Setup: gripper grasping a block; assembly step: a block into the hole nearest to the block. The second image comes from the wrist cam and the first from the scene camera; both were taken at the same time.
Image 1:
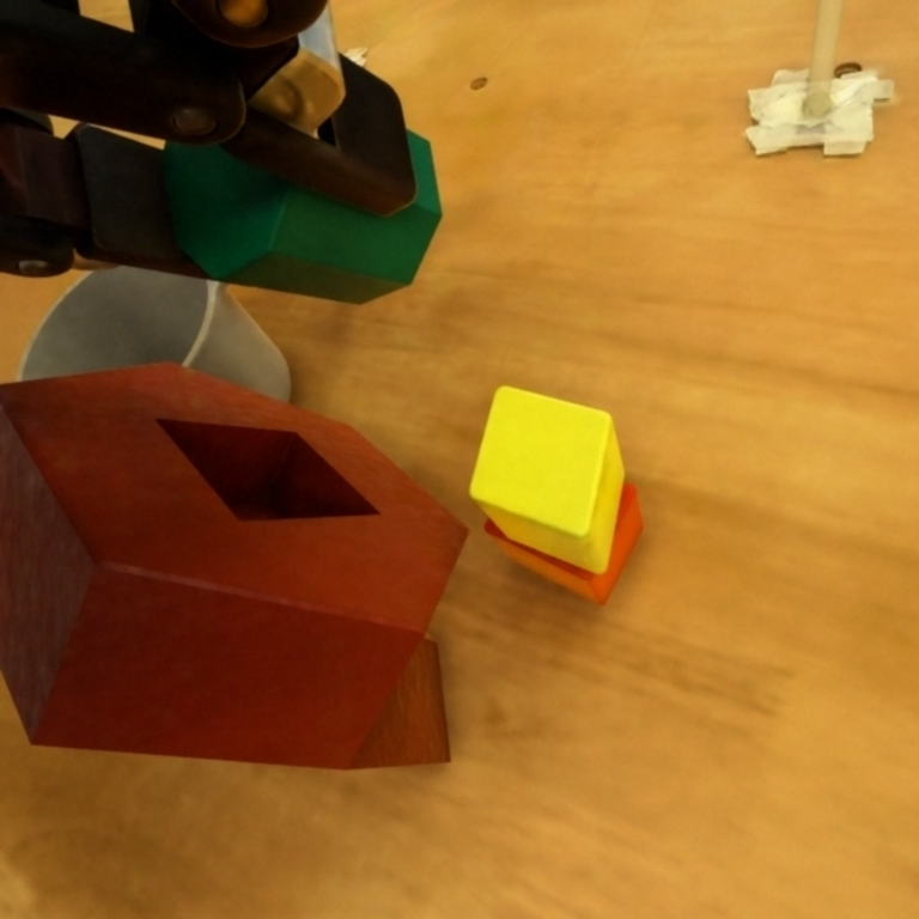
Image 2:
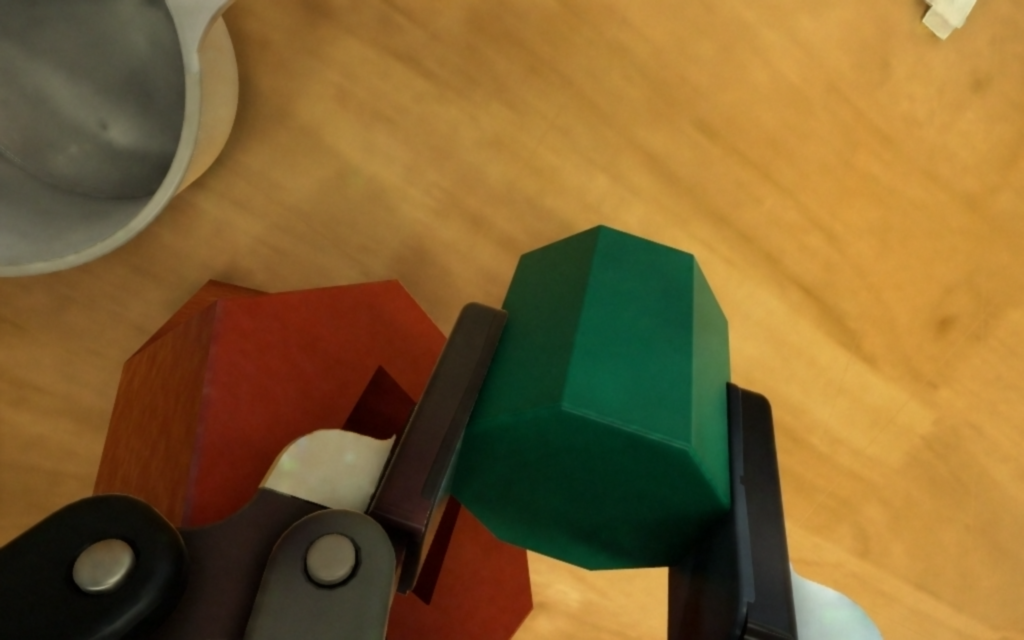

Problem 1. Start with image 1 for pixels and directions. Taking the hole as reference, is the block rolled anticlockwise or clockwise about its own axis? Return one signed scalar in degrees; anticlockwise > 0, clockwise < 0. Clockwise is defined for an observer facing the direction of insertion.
5.0
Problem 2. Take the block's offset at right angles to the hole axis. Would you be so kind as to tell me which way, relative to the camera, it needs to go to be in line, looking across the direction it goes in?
Toward the camera
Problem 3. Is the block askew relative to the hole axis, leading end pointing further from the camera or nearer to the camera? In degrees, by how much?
Further, 6.9 degrees
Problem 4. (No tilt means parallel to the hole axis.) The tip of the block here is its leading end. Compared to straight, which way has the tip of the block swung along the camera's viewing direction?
Away from the camera
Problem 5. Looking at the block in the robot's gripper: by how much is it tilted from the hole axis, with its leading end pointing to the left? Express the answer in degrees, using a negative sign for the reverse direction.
-1.4
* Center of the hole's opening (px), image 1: [272, 468]
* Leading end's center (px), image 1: [275, 277]
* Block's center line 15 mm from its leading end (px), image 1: [300, 208]
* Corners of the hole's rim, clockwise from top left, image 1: [154, 418], [295, 431], [381, 514], [239, 521]
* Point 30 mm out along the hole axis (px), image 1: [324, 351]
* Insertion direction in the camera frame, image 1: [-0.46, 0.84, 0.29]
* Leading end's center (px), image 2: [500, 417]
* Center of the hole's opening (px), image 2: [402, 478]
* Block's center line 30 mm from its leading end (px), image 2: [664, 382]
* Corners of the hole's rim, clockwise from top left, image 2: [379, 363], [474, 465], [428, 606], [301, 495]
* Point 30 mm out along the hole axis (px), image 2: [508, 441]
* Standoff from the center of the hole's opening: 39.4 mm
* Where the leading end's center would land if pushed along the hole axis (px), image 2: [348, 473]
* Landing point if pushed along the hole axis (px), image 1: [211, 437]
